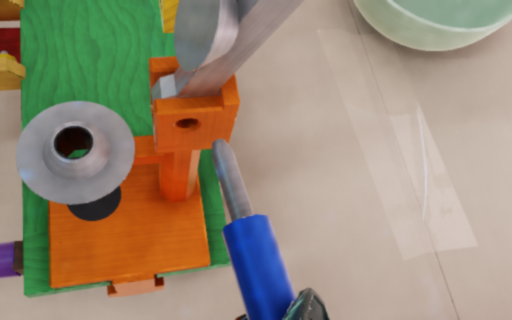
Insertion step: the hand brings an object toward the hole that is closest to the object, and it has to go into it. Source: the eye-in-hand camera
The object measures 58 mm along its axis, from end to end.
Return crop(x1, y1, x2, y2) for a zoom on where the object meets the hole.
crop(140, 70, 310, 240)
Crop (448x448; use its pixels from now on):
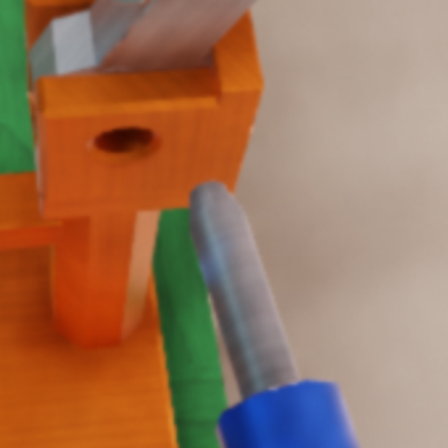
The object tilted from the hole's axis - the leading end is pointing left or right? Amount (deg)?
7.4 degrees left
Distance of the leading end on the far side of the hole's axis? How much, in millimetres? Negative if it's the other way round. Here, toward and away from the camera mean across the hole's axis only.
-3
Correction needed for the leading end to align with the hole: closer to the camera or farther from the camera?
farther
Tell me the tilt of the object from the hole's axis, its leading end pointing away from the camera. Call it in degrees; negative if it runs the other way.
+1.9
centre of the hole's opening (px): [124, 144]
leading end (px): [206, 188]
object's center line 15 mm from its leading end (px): [247, 317]
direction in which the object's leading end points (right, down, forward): [-0.31, -0.88, 0.37]
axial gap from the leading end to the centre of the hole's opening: 8 mm
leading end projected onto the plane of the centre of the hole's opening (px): [195, 122]
